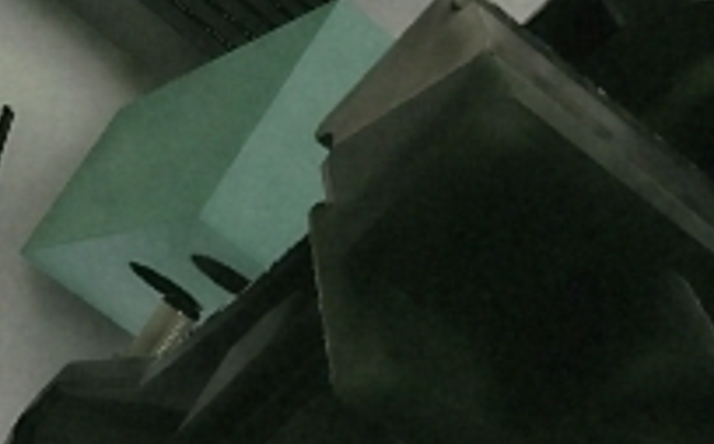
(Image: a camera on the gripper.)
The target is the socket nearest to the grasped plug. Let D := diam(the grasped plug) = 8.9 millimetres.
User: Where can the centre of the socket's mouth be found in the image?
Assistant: (233, 282)
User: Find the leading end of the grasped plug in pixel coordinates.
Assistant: (184, 303)
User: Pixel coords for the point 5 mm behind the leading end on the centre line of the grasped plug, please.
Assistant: (162, 337)
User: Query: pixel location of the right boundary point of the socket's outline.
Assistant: (270, 306)
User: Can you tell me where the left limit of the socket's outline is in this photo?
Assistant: (196, 258)
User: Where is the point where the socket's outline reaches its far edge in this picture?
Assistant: (228, 290)
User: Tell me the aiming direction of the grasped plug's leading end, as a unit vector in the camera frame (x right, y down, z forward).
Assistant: [0.55, -0.83, 0.12]
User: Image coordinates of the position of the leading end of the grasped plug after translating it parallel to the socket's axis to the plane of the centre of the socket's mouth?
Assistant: (208, 266)
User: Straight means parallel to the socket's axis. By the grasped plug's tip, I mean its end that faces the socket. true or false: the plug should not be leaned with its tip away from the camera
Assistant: false
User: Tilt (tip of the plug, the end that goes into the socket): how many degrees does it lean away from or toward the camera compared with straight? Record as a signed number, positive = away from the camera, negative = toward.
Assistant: -13°
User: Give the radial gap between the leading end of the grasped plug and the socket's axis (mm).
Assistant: 3.9 mm
